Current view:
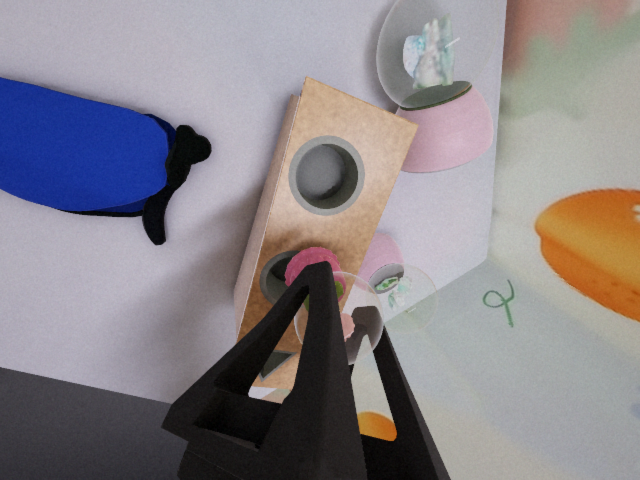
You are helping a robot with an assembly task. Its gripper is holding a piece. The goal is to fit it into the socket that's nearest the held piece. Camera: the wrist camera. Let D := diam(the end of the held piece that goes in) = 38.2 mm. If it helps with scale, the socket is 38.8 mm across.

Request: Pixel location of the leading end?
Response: (311, 270)
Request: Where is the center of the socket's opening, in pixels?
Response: (294, 281)
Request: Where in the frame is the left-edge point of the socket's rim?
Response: (266, 286)
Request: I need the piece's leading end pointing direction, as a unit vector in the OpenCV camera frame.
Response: [-0.34, -0.43, 0.84]
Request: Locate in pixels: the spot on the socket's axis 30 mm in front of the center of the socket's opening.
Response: (296, 307)
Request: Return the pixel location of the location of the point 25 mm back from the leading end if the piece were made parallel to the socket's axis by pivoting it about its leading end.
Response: (317, 291)
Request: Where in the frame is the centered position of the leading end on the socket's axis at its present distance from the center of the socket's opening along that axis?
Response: (294, 286)
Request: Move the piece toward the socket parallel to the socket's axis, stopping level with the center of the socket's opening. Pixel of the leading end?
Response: (310, 265)
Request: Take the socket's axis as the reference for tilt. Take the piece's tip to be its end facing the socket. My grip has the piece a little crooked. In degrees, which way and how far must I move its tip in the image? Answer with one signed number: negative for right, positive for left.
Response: -10.4°
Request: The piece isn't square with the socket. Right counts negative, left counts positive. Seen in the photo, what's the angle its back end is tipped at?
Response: -10.4°
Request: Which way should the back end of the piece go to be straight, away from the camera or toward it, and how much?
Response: Toward the camera, 7.4 degrees.
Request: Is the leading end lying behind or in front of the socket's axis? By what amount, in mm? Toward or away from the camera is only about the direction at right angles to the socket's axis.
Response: In front, 9.7 mm
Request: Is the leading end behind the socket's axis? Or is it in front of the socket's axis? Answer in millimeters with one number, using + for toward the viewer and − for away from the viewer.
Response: 9.7
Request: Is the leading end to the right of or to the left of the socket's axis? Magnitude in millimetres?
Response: Right, 13.2 mm
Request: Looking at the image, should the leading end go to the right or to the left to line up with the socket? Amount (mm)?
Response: Left, 13.2 mm
